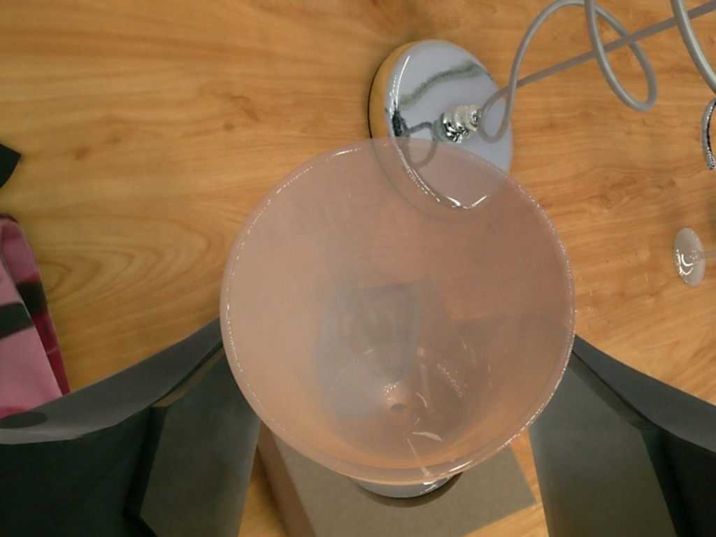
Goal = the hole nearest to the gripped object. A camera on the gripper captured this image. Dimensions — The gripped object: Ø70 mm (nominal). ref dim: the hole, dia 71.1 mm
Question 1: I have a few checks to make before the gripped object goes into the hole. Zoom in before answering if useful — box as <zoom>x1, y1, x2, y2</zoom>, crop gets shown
<zoom>210, 137, 610, 537</zoom>
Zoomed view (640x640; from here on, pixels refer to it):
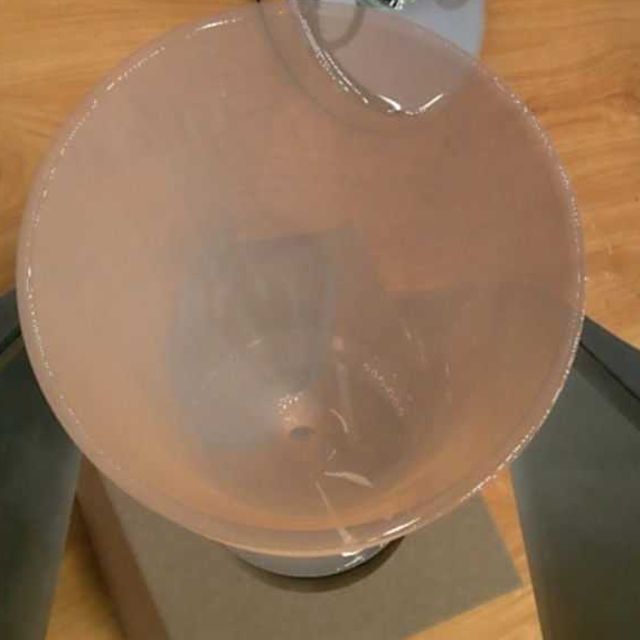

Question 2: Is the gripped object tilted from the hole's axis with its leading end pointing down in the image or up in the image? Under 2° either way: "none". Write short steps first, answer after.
Leading end at (303, 448)
50 mm back along its center line: (302, 429)
If it were straight, that would be at (304, 477)
The difference has a component of 47.0 px up in the image
At about 4.19 px/mm, that's 47.0 / 4.19 = 11.2 mm
Its rear end leans asin(11.2 / 50) = 13° that way, so its leading end points down in the image
=> down

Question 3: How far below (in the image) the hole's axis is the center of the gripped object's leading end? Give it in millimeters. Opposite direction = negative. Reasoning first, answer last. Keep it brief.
Leading end at (303, 448), hole at (307, 478)
Gap along the axis ≈ 30.1 mm
Pushed straight in, it lands at (302, 435)
Its miss has a component of 43.3 px up in the image
Scale that way ≈ 3.18 px/mm
Offset = 43.3 / 3.18 = 13.6 mm
=> -13.6

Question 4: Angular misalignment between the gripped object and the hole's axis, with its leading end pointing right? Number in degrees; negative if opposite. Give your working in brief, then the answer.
Leading end at (303, 448)
50 mm back along its center line: (302, 429)
If it were straight, that would be at (304, 477)
The difference has a component of 1.8 px left
At about 4.12 px/mm, that's 1.8 / 4.12 = 0.4 mm
Its rear end leans asin(0.4 / 50) = 0° that way
=> 0

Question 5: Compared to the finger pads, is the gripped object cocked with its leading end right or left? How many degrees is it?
right, 1°

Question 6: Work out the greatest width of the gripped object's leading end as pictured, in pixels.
247 px

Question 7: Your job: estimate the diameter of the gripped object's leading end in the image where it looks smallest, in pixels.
239 px

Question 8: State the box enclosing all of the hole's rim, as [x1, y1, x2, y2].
[197, 366, 418, 592]

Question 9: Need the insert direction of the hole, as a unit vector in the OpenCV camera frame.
[0.06, 0.09, 0.99]

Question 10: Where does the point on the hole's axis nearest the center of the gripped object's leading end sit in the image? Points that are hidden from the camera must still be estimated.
(308, 496)
